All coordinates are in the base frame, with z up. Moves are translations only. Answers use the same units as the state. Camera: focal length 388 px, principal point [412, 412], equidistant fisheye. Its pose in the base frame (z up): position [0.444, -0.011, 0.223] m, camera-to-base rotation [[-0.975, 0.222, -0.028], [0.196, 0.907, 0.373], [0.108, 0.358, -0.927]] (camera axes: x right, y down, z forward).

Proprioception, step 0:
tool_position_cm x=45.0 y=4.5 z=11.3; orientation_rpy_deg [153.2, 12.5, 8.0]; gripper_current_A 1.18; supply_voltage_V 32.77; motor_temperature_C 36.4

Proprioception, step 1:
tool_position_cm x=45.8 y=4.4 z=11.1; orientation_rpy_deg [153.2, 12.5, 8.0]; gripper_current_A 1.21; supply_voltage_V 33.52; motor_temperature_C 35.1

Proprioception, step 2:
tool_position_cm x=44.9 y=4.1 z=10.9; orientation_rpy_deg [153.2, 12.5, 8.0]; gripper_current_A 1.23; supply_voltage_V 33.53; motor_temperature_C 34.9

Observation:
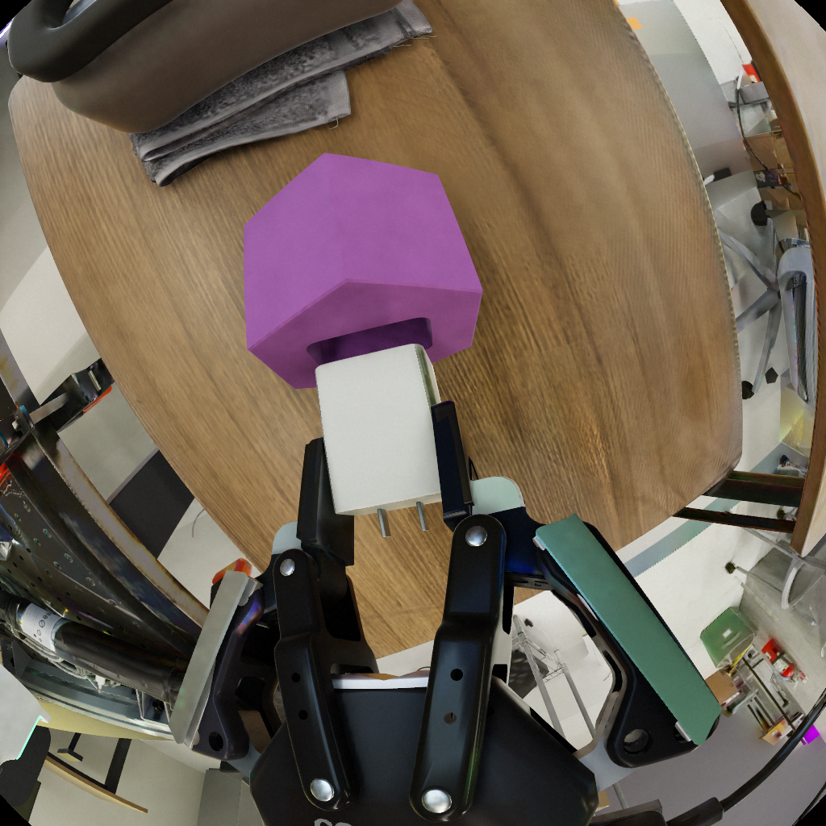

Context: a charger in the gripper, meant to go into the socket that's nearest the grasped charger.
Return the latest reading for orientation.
[153.2, 12.5, 8.0]
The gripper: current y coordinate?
4.1
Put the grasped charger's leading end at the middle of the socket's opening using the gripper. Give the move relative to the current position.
x=-0.1 y=-0.6 z=-0.4
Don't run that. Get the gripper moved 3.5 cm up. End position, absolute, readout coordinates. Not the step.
x=44.9 y=4.1 z=14.4
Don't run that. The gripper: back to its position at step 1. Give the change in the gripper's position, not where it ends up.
x=0.9 y=0.3 z=0.2
